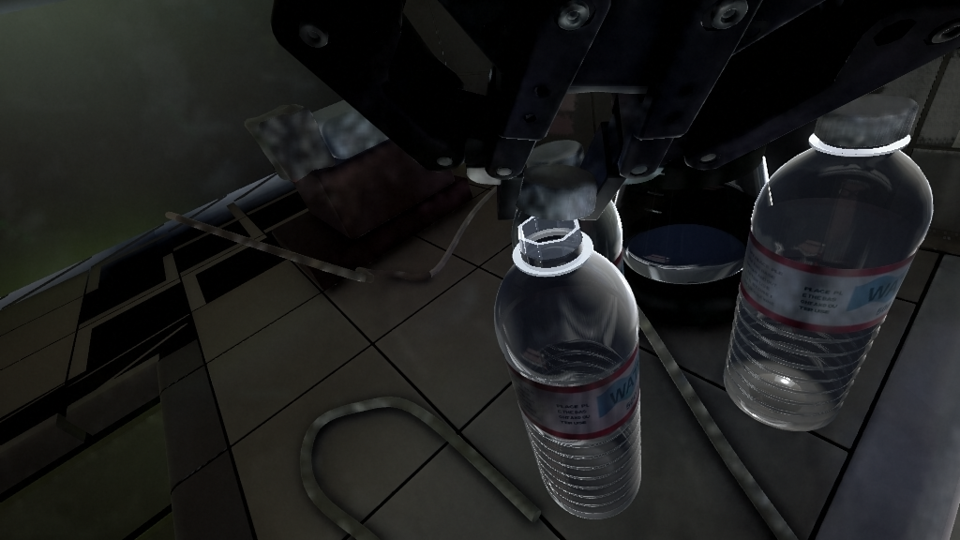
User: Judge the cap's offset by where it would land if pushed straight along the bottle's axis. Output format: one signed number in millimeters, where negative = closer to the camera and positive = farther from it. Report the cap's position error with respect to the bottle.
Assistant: 3.5

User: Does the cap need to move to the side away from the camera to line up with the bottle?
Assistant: No

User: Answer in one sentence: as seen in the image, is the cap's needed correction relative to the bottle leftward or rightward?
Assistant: Its needed correction is leftward.

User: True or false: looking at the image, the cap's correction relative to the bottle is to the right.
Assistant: False

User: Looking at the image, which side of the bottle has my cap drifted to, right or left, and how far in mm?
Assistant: Right, 3.7 mm

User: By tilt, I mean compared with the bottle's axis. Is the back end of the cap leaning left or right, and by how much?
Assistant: Right, 14°

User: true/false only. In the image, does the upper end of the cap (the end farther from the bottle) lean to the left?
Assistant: false

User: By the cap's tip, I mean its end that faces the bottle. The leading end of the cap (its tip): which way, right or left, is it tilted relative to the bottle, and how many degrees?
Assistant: Left, 14°

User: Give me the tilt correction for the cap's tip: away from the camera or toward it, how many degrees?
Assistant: Away from the camera, 5°

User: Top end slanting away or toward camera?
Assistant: away
